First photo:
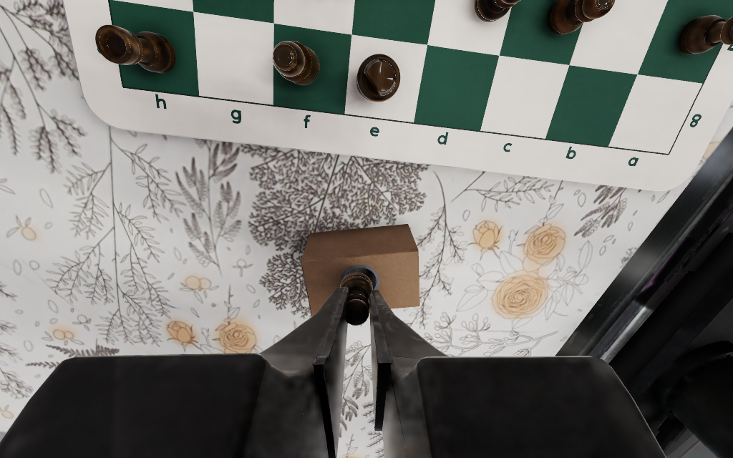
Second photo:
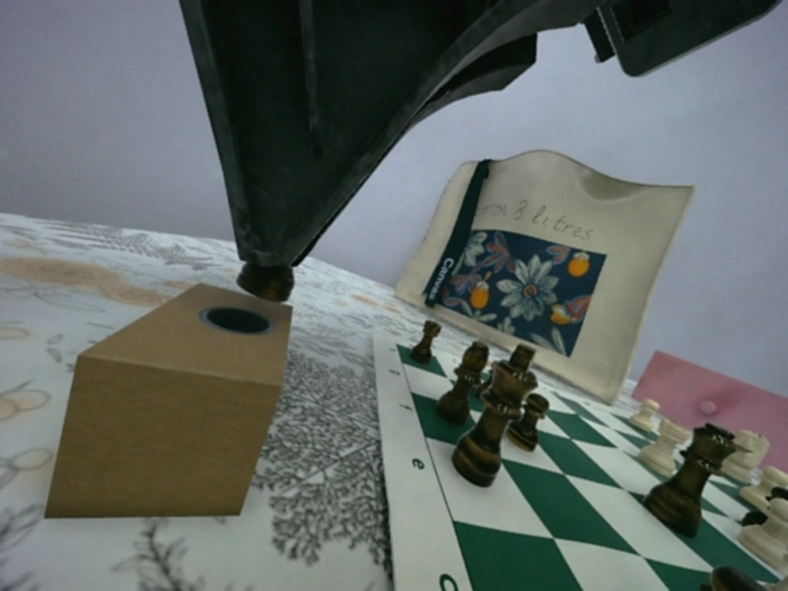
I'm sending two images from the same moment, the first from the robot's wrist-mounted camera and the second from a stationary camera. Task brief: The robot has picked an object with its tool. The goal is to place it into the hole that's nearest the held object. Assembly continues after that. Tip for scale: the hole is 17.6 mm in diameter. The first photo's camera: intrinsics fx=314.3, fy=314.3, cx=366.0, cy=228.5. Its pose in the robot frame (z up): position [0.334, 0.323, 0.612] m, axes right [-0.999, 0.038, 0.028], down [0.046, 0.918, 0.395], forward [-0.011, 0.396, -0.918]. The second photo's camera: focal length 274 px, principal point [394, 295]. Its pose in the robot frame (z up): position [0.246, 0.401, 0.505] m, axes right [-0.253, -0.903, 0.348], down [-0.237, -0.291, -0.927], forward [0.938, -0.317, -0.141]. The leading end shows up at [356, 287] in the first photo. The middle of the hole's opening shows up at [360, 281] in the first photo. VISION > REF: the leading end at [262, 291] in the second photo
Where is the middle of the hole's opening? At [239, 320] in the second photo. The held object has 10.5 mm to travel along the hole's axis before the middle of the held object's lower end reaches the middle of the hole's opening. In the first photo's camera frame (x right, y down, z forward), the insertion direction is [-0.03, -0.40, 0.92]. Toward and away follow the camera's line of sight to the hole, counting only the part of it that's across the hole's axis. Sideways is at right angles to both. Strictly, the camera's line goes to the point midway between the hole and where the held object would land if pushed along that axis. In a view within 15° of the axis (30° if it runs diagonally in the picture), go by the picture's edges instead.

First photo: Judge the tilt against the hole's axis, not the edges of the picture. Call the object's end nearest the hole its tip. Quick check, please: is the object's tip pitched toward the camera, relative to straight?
No
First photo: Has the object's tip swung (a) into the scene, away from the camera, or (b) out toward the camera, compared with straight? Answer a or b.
a
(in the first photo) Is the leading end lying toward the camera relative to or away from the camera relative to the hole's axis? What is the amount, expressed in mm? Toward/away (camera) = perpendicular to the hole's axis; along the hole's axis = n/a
toward, 4 mm
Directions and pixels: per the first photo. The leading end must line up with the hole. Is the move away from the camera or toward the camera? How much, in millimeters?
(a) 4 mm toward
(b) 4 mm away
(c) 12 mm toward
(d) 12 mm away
b
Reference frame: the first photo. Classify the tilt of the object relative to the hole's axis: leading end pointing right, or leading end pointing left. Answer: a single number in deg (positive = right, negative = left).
0
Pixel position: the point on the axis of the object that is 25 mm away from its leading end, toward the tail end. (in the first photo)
[356, 314]
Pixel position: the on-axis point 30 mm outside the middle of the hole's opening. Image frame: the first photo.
[360, 318]
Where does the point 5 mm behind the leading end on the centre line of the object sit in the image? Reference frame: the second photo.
[269, 277]
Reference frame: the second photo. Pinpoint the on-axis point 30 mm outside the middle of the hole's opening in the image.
[266, 227]
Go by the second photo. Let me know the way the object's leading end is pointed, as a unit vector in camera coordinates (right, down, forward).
[-0.46, 0.88, 0.10]
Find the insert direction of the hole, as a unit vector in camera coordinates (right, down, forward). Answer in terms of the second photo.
[-0.35, 0.93, 0.14]
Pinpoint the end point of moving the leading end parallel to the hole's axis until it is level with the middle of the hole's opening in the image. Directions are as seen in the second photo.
[253, 321]
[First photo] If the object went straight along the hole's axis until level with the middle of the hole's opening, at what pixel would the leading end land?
[356, 276]
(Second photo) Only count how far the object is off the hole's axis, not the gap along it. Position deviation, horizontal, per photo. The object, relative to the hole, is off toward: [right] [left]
Right
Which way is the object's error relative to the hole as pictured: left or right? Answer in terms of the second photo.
Right
